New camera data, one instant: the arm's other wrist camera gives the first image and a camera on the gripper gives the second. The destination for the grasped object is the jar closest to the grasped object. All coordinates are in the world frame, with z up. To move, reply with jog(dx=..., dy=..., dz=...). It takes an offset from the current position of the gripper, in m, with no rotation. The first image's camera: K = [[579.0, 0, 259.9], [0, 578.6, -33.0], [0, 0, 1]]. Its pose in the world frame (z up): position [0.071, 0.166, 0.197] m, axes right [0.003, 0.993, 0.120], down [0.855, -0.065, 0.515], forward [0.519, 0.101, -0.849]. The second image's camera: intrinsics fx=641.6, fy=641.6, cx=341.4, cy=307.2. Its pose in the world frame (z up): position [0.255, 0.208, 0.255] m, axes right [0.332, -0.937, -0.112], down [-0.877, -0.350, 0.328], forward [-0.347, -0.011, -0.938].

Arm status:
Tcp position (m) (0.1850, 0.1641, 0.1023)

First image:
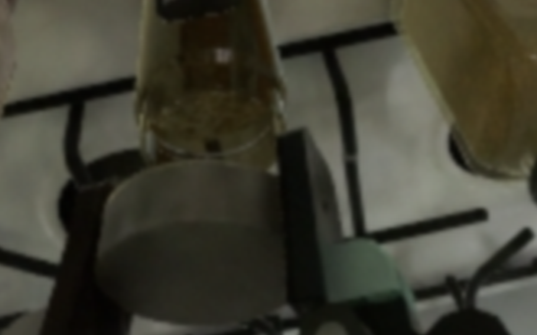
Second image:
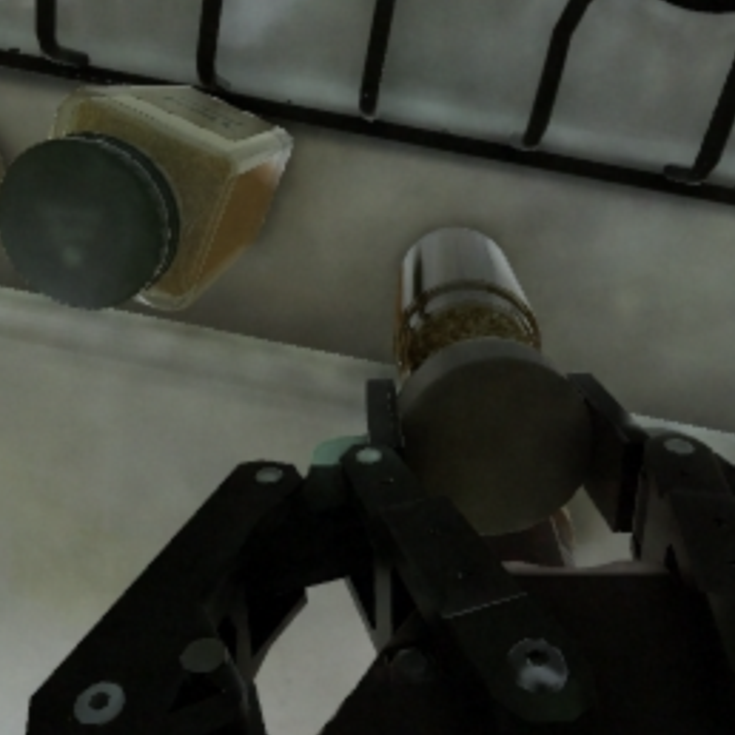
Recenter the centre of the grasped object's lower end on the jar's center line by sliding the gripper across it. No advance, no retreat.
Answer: jog(dx=0.0030, dy=0.0031, dz=0.0000)
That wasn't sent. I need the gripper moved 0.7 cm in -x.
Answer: jog(dx=-0.0070, dy=0.0000, dz=0.0000)
